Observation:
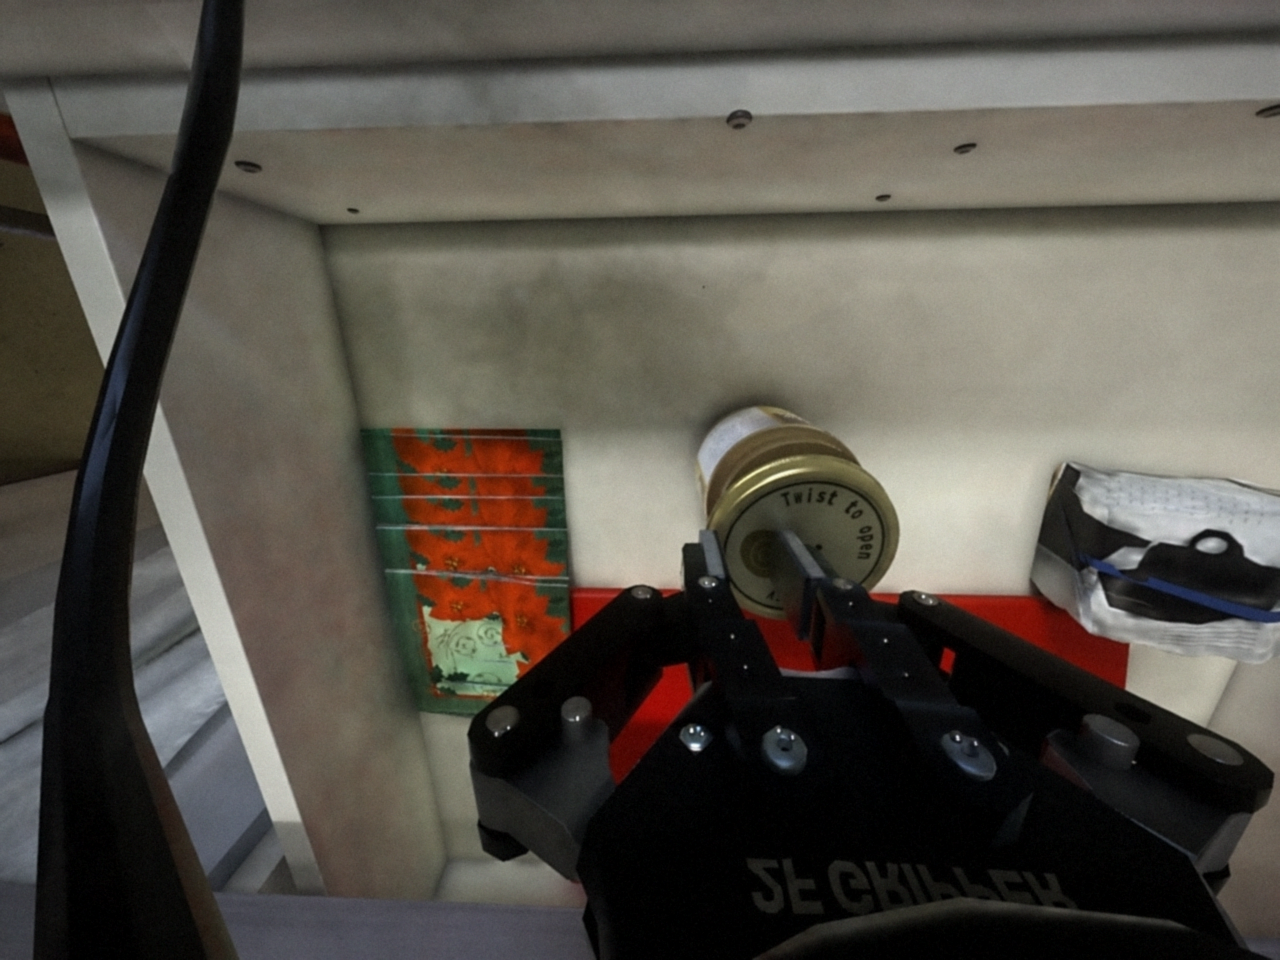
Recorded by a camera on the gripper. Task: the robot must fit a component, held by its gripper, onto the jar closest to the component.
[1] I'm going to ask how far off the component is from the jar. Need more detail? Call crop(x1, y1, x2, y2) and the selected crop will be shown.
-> crop(610, 360, 970, 720)
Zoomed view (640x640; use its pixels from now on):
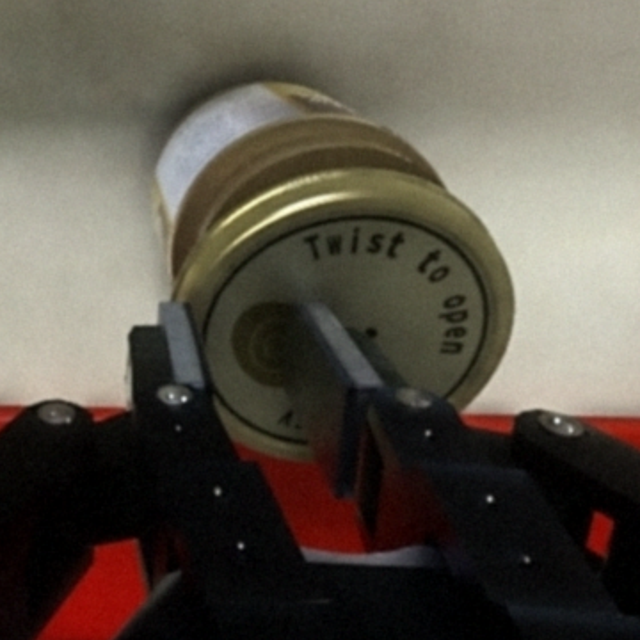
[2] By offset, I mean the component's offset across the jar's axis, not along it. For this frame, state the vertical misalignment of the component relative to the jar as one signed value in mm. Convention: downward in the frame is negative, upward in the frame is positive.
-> -3 mm
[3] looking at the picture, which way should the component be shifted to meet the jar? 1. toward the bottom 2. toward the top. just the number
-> 2
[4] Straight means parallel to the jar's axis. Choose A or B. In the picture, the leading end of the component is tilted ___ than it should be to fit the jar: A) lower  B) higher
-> B
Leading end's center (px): [330, 317]
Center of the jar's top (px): [331, 281]
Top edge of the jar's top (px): [347, 144]
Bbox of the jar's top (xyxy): [191, 145, 476, 404]
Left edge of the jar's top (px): [190, 279]
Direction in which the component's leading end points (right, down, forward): [0.03, -0.45, 0.89]
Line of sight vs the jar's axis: 28.0°
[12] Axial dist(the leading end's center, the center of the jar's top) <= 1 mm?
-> No
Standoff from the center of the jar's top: 14 mm
